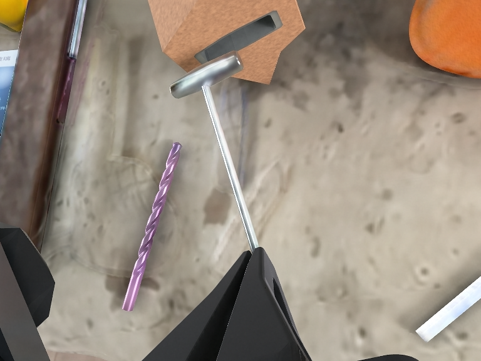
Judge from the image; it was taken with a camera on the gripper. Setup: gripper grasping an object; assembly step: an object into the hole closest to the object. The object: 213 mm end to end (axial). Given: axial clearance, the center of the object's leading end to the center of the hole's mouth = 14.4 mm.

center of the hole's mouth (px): (237, 40)
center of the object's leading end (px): (202, 66)
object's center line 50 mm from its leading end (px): (231, 158)
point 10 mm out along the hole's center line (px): (243, 56)
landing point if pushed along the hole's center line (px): (194, 42)
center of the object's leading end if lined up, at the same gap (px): (245, 63)
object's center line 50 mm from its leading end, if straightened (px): (231, 157)
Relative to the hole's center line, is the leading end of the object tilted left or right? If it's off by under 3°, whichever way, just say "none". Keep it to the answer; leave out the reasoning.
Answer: none
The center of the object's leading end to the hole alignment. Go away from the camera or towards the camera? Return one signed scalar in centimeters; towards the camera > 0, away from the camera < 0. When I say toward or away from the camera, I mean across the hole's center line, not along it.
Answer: -1.0
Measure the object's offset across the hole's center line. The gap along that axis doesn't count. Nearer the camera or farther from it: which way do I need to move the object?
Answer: Farther from it.
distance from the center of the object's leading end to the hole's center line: 2.4 cm
